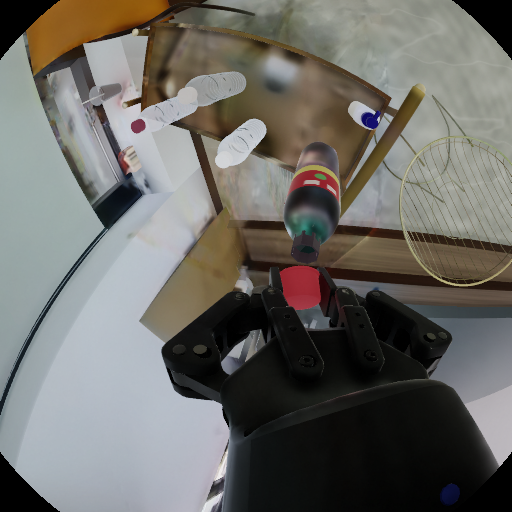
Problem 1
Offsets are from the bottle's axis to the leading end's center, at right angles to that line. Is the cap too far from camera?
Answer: No

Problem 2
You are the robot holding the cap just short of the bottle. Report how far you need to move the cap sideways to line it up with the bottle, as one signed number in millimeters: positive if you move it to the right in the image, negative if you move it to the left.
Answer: +1.6 mm

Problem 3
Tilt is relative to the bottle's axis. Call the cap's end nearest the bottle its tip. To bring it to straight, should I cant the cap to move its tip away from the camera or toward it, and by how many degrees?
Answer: Tip away from the camera, 7°

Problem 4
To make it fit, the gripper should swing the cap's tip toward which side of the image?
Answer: Right
